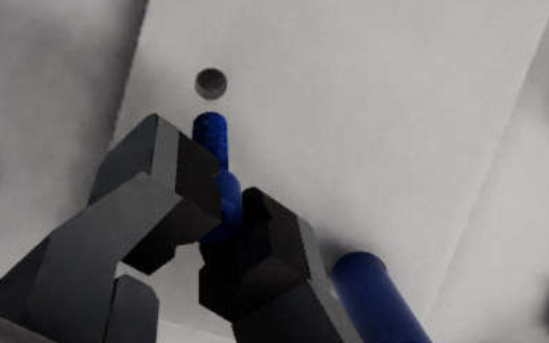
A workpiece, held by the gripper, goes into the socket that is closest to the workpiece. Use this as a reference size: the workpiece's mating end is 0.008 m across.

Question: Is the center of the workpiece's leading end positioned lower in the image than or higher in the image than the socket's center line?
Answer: lower
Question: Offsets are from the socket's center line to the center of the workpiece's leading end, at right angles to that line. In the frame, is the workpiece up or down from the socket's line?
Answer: It's down from the line in the frame.
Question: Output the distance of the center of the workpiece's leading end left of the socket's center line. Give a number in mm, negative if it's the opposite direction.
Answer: 0.0
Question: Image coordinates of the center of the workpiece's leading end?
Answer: (209, 124)
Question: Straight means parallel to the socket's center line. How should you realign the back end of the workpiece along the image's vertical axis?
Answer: Tilt it up
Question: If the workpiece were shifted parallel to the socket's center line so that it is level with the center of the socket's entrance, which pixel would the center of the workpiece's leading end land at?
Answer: (210, 105)
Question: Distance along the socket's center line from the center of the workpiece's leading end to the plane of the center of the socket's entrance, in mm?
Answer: Hard to tell from nearly end-on: probably 16 to 29 mm. A side view would help.
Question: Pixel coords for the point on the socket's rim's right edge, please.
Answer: (226, 84)
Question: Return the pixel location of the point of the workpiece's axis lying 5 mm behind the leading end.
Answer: (209, 138)
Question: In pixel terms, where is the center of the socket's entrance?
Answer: (210, 84)
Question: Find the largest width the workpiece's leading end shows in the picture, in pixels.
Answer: 34
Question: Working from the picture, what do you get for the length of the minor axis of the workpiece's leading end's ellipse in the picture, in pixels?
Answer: 27
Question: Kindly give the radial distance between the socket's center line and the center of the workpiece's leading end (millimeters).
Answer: 6.1
